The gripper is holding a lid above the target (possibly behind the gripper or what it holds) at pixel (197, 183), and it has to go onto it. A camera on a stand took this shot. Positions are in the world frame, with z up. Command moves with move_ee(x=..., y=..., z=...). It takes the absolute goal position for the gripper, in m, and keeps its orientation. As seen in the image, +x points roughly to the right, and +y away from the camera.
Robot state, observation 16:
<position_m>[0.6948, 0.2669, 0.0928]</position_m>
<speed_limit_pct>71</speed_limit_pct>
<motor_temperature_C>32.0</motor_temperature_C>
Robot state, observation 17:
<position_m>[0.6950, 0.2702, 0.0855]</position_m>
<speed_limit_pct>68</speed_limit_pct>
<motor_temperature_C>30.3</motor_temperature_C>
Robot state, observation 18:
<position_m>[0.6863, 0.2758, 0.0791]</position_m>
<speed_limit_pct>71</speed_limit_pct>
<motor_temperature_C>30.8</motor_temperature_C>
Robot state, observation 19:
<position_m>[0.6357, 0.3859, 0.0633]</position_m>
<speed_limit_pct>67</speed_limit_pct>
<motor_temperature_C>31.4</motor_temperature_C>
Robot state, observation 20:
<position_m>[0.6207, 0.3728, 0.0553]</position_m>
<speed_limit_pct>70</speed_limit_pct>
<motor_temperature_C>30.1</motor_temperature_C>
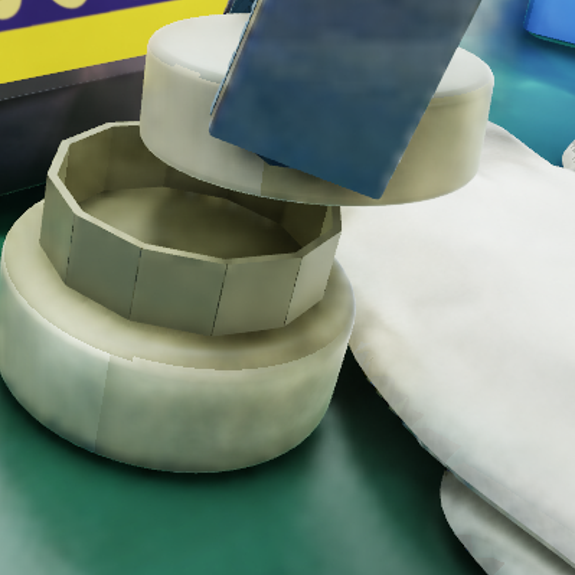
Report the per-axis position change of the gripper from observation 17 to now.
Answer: [-0.0743, 0.1026, -0.0302]
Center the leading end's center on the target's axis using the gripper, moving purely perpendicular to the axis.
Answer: move_ee(x=0.6047, y=0.3666, z=0.0553)
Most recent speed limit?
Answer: 70%
